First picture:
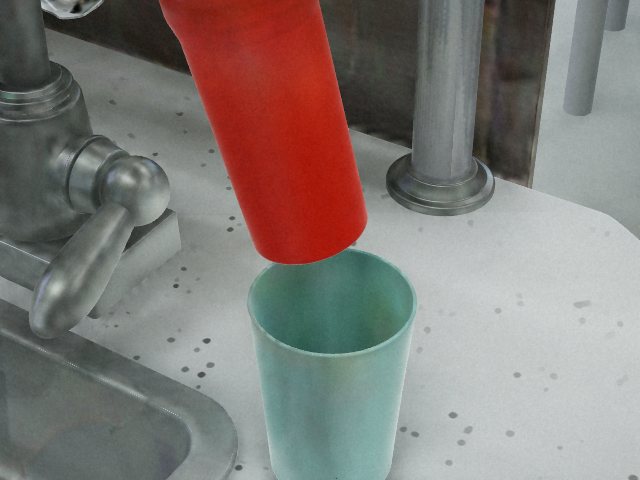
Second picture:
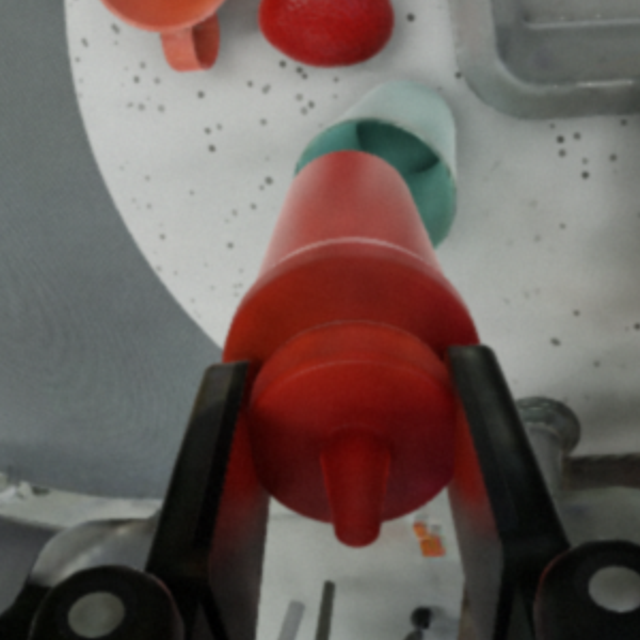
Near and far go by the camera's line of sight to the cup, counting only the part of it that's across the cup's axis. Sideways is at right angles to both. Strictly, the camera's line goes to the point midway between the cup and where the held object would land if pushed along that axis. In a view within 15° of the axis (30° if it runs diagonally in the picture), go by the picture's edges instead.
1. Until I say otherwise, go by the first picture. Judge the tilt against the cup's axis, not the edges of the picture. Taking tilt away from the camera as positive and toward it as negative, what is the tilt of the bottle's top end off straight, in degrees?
+3.8°
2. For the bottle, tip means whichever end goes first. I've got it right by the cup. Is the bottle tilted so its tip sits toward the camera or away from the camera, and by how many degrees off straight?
Tip toward the camera, 3.8°
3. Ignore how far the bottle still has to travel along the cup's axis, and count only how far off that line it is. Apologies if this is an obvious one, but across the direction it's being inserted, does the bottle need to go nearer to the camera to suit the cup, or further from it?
further
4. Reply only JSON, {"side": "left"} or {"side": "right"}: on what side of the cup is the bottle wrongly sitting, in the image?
{"side": "left"}
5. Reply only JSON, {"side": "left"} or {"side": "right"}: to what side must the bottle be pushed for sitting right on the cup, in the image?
{"side": "right"}
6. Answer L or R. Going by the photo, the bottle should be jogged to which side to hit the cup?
R
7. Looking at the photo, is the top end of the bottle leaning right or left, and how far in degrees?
Left, 13.6°
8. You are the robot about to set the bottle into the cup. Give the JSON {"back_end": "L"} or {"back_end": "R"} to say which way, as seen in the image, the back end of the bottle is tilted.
{"back_end": "L"}
